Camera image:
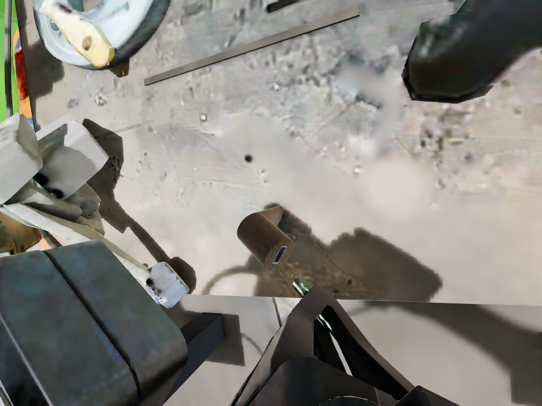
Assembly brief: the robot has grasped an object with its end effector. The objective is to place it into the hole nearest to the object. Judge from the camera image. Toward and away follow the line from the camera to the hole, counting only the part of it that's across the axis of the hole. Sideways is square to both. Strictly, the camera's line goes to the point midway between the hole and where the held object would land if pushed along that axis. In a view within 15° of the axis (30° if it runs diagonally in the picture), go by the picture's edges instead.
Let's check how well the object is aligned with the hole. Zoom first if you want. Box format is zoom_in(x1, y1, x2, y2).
zoom_in(240, 220, 340, 320)
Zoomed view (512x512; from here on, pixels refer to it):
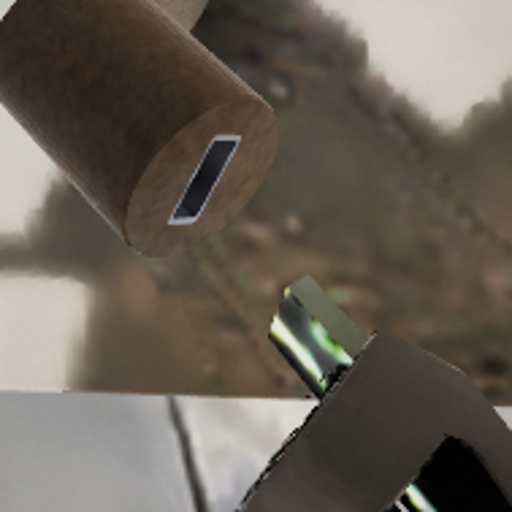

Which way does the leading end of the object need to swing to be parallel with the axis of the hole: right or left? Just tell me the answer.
left

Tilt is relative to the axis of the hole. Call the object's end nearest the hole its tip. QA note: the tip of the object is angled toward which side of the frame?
Right

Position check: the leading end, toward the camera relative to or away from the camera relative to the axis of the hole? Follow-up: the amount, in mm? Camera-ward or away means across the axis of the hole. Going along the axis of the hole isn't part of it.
1.6 mm away

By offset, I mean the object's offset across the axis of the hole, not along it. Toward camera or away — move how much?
1.6 mm toward the camera.

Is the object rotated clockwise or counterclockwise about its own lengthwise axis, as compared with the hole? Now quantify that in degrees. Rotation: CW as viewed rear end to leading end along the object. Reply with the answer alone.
26 degrees counterclockwise

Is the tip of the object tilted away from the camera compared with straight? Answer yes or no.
no

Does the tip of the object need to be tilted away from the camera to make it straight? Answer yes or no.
yes

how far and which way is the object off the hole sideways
3.4 mm left

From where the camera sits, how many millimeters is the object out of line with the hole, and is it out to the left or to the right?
3.4 mm, to the left

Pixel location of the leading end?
[287, 305]

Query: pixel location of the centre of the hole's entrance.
[204, 179]

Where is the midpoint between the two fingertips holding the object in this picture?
[377, 428]

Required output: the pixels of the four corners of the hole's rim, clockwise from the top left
[213, 140], [238, 141], [196, 217], [171, 219]

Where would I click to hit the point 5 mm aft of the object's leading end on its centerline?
[316, 339]

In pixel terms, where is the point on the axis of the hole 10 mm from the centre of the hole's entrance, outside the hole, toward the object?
[258, 233]

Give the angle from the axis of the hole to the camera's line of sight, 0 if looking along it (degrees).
59

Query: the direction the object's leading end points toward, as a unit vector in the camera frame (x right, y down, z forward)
[-0.59, -0.58, 0.56]

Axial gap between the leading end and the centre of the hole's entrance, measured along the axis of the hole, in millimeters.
17.8 mm

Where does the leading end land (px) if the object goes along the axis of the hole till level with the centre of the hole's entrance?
[189, 205]

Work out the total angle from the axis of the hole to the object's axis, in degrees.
7
